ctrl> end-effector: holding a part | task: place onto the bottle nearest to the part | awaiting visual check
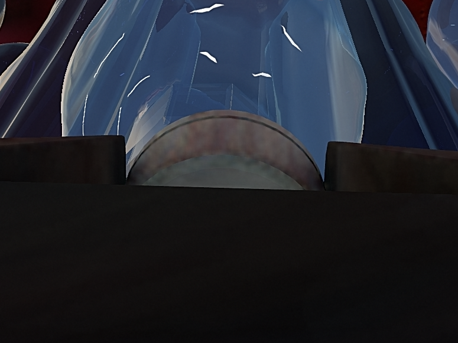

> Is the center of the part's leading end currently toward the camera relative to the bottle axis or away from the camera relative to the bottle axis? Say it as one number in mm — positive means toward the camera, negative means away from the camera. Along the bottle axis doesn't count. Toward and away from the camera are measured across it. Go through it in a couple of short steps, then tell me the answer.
Leading end at (224, 205), bottle at (199, 188)
Gap along the axis ≈ 2.4 mm
Pushed straight on, it lands at (225, 198)
Its miss has a component of 6.9 px away from the camera
Scale that way ≈ 5.58 px/mm
Offset = 6.9 / 5.58 = 1.2 mm
So: -1.2

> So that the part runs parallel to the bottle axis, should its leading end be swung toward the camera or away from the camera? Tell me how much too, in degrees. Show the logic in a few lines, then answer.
If it were straight, the part would be seen about 27° from end-on
It's seen about 23° from end-on
Its rear end leans 27 - 23 = 4° toward the camera, so its leading end points away from the camera
So: 4° toward

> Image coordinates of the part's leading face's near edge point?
(236, 109)

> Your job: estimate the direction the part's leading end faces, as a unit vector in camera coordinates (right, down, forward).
[0.05, -0.26, 0.96]

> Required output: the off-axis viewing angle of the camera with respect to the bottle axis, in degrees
26

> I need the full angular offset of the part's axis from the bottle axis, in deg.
5
